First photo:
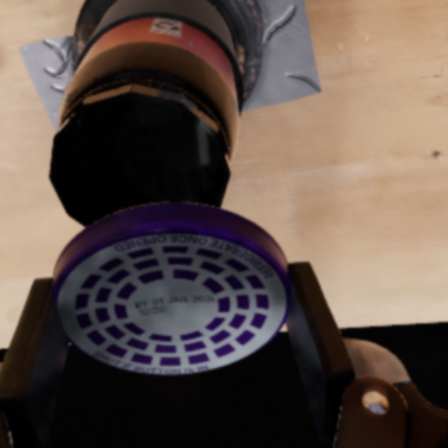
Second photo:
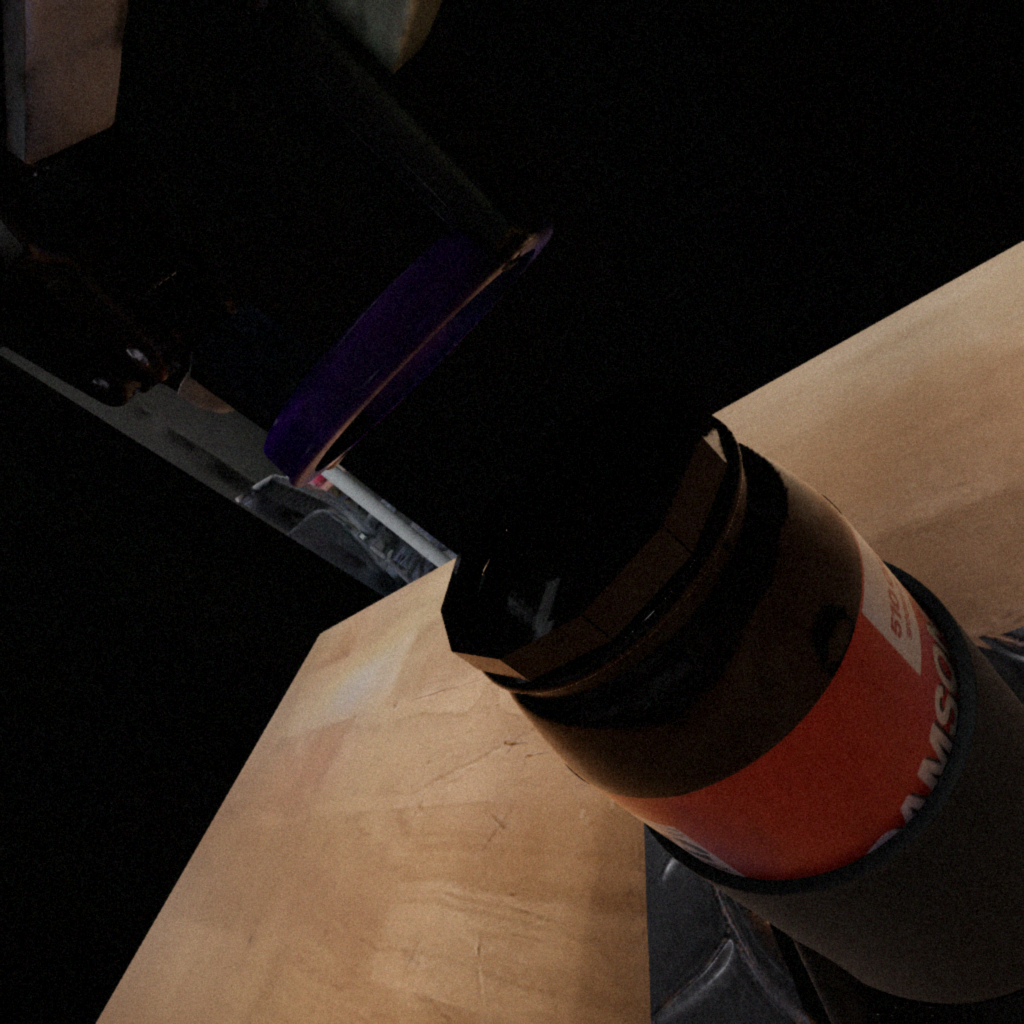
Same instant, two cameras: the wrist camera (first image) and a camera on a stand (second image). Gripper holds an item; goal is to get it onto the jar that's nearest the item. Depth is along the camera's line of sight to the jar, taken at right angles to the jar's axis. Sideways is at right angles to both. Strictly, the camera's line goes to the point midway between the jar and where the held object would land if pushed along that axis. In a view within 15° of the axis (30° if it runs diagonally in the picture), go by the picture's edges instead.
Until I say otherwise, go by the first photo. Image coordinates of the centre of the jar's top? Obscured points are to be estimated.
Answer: (138, 176)
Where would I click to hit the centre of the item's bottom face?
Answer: (172, 286)
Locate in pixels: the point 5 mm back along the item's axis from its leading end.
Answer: (172, 301)
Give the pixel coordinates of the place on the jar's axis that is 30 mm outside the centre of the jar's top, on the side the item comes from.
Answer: (126, 235)
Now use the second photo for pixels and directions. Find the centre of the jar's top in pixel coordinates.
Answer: (553, 508)
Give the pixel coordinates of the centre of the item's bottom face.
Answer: (425, 364)
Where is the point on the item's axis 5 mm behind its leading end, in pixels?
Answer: (406, 344)
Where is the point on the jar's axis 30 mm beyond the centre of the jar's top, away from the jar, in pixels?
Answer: (424, 393)
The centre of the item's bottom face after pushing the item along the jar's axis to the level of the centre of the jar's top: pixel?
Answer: (537, 466)
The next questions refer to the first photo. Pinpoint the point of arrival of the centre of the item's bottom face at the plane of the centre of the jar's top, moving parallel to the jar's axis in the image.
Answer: (176, 218)
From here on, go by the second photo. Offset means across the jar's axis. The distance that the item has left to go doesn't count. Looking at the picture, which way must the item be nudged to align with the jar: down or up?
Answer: Down
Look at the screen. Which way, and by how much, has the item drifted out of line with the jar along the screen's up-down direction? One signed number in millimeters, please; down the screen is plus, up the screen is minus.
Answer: -4 mm
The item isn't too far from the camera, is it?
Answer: Yes, it is.
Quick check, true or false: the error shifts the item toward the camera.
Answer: False
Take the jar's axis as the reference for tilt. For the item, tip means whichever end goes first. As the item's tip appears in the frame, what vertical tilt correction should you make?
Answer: Tip tilted up
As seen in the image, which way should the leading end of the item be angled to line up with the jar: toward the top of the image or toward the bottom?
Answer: top
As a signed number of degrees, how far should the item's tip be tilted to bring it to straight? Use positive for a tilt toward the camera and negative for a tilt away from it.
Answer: -9°
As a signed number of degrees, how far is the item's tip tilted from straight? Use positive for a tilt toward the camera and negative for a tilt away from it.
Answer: +9°
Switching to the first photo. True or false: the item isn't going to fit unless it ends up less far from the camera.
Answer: True
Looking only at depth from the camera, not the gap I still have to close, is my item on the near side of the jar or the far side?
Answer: It's on the far side.
